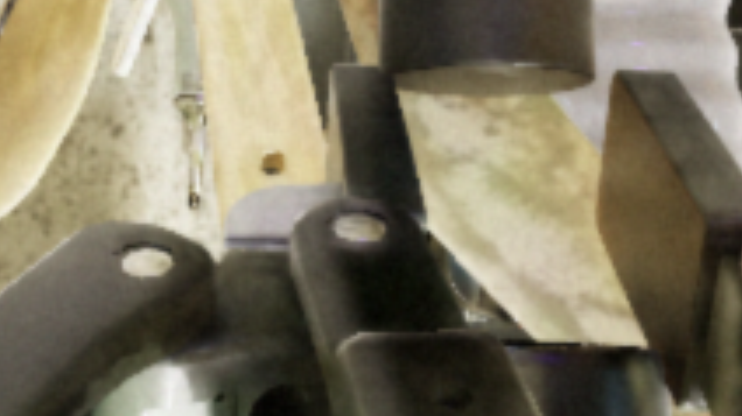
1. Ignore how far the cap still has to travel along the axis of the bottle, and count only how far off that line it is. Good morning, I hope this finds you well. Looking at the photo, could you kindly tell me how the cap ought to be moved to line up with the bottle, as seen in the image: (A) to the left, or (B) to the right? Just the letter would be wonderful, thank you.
A
